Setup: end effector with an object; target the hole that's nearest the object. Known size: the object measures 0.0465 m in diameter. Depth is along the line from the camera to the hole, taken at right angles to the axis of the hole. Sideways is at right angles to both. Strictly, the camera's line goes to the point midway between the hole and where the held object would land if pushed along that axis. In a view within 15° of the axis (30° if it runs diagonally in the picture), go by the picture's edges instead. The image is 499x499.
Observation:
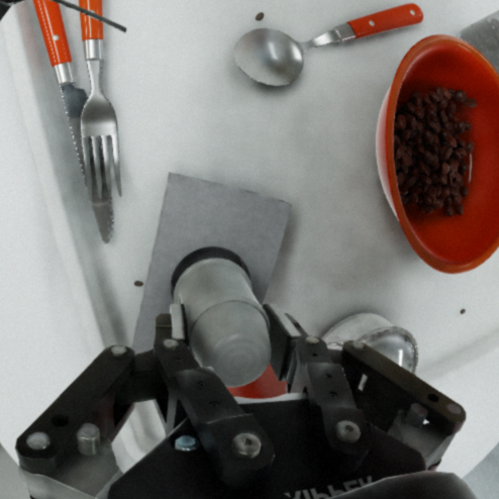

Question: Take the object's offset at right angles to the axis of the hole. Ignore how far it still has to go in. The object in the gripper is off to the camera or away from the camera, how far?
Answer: Away from the camera, 4.5 mm.
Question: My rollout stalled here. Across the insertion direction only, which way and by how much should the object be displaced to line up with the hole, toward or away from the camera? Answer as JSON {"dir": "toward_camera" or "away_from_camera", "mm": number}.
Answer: {"dir": "toward_camera", "mm": 4.5}
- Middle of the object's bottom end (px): (213, 295)
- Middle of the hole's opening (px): (211, 286)
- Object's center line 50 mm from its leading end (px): (229, 337)
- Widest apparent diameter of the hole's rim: 81 px
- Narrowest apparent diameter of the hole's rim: 75 px
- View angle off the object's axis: 24 degrees
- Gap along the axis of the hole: 3.2 mm
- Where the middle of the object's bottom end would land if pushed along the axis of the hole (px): (212, 293)
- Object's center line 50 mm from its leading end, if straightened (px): (226, 338)
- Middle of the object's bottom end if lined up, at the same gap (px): (211, 288)
